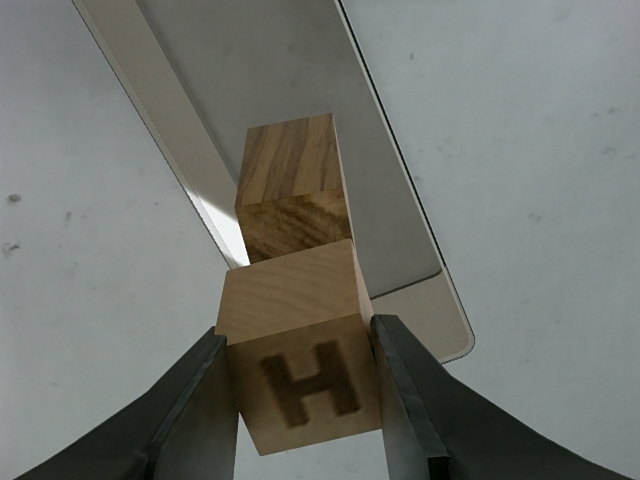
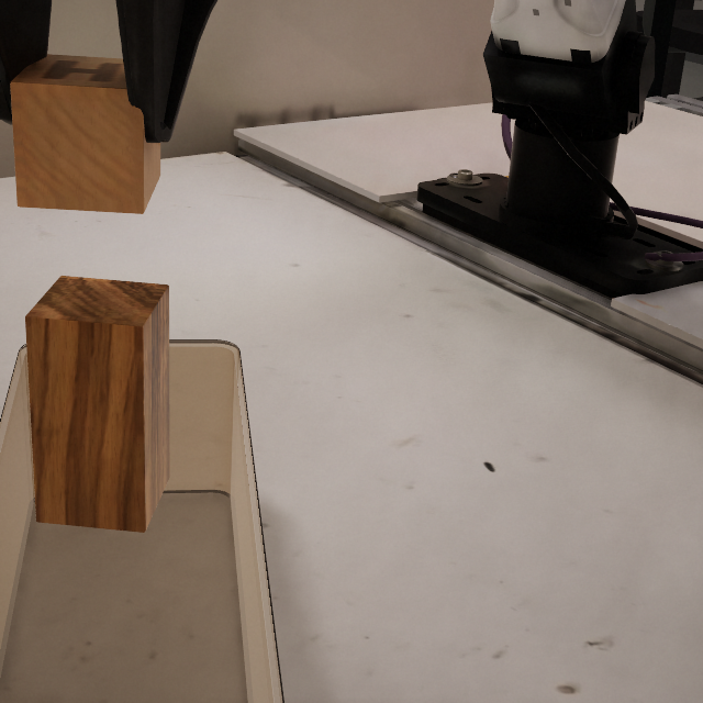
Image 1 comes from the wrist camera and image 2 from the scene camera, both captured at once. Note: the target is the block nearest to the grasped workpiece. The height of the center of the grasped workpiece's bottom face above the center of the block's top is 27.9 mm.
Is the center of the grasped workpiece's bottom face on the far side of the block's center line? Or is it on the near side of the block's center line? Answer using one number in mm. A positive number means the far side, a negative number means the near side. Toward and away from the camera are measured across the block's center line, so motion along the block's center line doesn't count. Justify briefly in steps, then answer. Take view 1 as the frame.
View 1: leading end at (306, 305), block at (299, 244)
View 2: leading end at (92, 191), block at (99, 299)
Let g be the gap along the axis, d the offset away from view 1's camera, and s the offset to the right in view 1
s ≈ 1.5 mm
In view 1 it looks 14.4 mm out along the axis: 0.5 g + 0.87 d - 0.01 s = 14.4
In view 2 it looks 26.3 mm out along the axis: 0.93 g + 0.33 d + 0.17 s = 26.3
Solving: g = 27.8 mm, d = 0.6 mm
Answer: 0.6
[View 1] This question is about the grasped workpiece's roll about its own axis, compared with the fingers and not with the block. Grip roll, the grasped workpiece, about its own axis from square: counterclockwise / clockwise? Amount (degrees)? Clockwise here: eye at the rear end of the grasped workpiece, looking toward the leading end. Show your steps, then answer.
Across its leading end, its midline runs from (246, 320) to (367, 290)
Square in the fingers, that would run from (243, 309) to (369, 302)
So it's rolled about 13° counterclockwise
Answer: Counterclockwise, 13°
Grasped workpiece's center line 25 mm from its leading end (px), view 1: (306, 374)
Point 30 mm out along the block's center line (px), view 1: (299, 309)
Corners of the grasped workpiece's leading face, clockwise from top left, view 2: (44, 169), (161, 176), (144, 215), (16, 207)
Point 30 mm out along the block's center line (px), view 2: (96, 184)
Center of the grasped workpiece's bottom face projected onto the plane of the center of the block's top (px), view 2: (95, 297)
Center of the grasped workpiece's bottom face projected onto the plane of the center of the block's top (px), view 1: (304, 246)
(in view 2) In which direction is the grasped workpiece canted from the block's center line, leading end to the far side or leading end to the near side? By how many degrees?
Far side, 2°
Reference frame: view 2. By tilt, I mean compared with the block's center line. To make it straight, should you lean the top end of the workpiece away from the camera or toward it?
away
